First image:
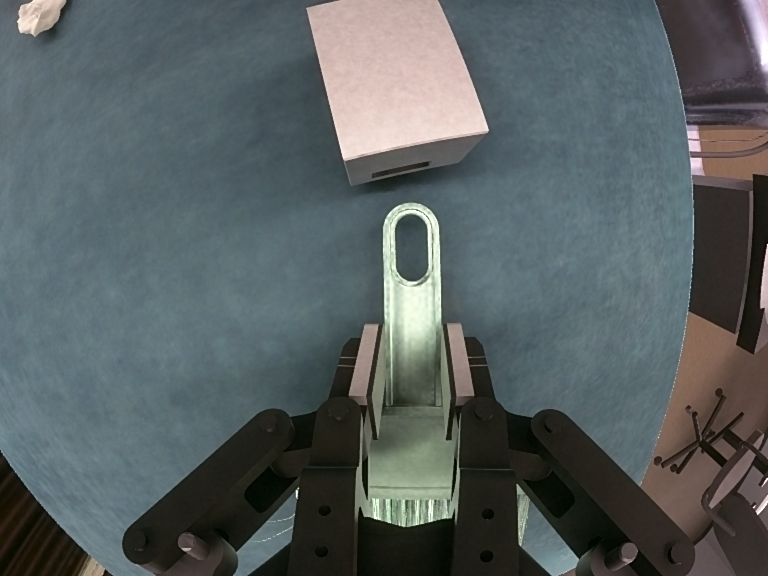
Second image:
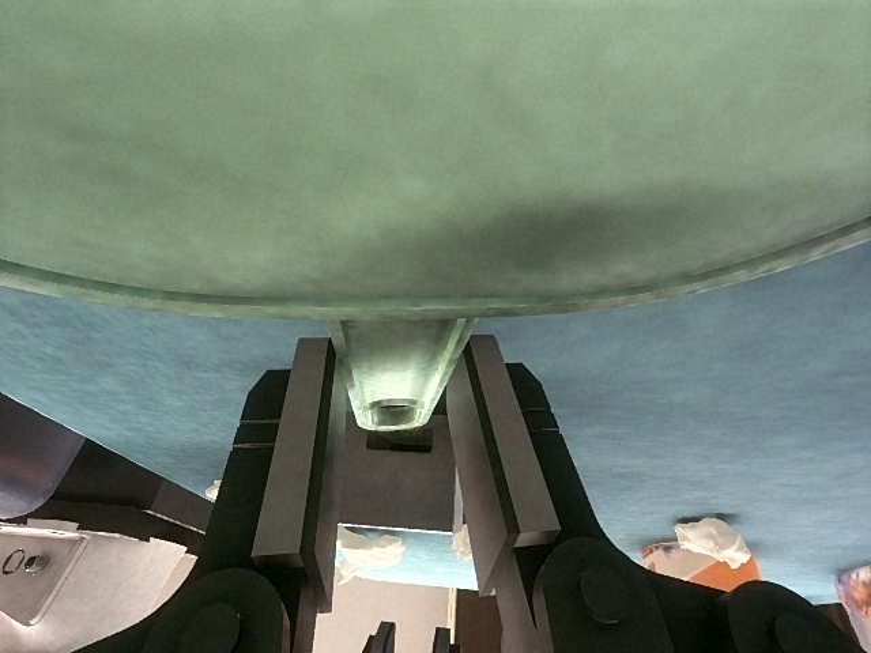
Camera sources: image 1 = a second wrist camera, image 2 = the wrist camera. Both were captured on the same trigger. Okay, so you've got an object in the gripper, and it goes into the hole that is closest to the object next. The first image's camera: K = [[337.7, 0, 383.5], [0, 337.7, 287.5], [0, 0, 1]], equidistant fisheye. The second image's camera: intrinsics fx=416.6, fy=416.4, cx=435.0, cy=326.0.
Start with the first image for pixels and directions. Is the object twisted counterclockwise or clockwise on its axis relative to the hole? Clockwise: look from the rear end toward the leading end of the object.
counterclockwise
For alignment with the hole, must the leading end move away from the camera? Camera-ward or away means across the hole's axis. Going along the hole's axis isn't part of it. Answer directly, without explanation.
no
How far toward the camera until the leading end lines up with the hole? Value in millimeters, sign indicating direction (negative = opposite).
3.5
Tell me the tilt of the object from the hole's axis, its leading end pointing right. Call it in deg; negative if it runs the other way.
12.5
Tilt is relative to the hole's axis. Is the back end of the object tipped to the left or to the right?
left
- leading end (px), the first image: (410, 203)
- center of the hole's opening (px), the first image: (401, 169)
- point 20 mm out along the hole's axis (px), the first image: (415, 221)
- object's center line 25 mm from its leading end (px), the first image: (412, 270)
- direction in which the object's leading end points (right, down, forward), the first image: [-0.03, -0.99, -0.12]
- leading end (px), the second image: (392, 420)
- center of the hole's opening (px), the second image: (399, 438)
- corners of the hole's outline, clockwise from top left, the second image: (368, 425), (433, 428), (431, 453), (365, 449)
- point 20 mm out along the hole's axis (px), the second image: (387, 426)
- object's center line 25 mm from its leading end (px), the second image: (394, 398)
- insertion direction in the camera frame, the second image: [0.10, 0.42, 0.90]
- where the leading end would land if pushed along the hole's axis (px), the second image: (399, 428)
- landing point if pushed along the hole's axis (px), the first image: (401, 171)
